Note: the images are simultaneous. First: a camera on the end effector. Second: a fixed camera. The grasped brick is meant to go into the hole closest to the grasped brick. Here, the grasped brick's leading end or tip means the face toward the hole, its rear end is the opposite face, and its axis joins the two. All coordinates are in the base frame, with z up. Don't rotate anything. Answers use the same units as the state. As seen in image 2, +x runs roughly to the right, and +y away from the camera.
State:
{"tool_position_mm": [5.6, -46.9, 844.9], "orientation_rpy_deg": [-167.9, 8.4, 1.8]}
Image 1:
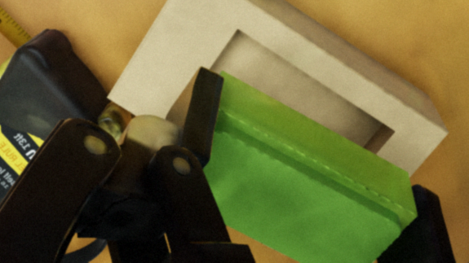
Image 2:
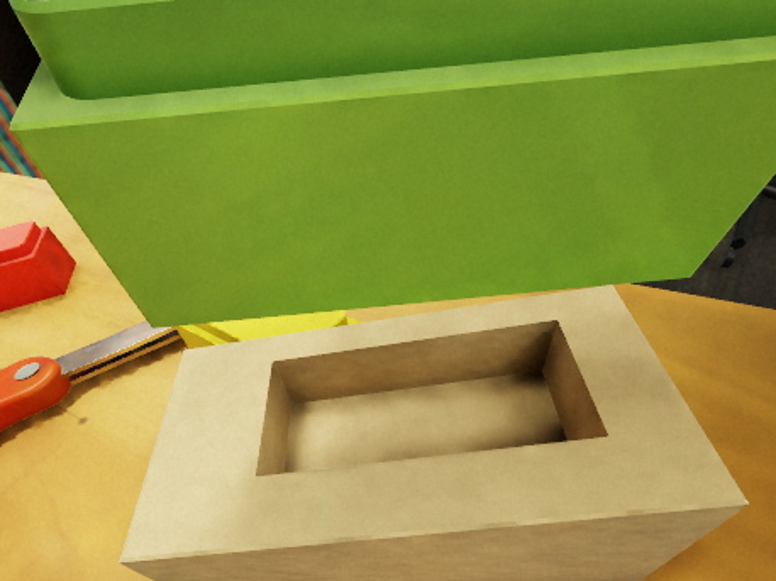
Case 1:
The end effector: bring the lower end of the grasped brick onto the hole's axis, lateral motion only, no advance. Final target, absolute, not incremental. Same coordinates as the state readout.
[5.8, -46.5, 844.9]
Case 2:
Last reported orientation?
[-167.9, 8.4, 1.8]
